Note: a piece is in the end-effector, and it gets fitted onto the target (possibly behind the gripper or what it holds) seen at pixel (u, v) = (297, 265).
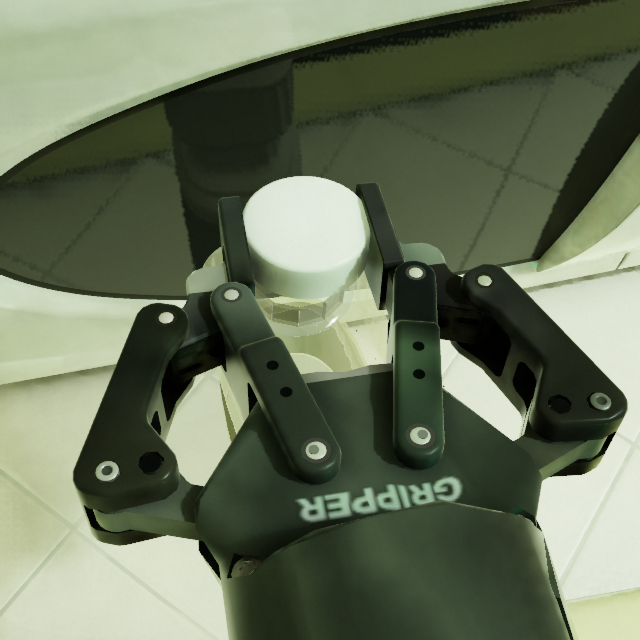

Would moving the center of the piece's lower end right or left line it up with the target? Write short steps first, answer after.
Lower end at x=304, y=249, target at x=297, y=265
Gap along the axis ≈ 8.6 mm
Pushed straight on, it lands at x=303, y=264
Its miss has a component of 6.4 px right
Scale that way ≈ 3.06 px/mm
Offset = 6.4 / 3.06 = 2.1 mm
Answer: Left
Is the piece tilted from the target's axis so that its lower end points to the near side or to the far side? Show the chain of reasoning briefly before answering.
Lower end at x=304, y=249
10 mm back along its center line: x=306, y=228
If it were straight, that would be at x=306, y=231
The difference has a component of 3.2 px to the far side
At about 2.65 px/mm, that's 3.2 / 2.65 = 1.2 mm
Its top leans asin(1.2 / 10) = 7° that way, so its lower end points to the near side
Answer: Near side
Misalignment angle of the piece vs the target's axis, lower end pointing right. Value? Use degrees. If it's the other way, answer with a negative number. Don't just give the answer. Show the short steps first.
Lower end at x=304, y=249
10 mm back along its center line: x=306, y=228
If it were straight, that would be at x=306, y=231
The difference has a component of 0.5 px left
At about 3.24 px/mm, that's 0.5 / 3.24 = 0.2 mm
Its top leans asin(0.2 / 10) = 1° that way, so its lower end points right
Answer: 1
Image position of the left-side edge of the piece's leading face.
x=241, y=245
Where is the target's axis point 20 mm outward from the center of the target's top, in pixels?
x=299, y=229
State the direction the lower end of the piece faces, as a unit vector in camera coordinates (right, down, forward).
[-0.05, 0.60, 0.80]
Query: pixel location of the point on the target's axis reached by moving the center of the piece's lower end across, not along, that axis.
x=298, y=250
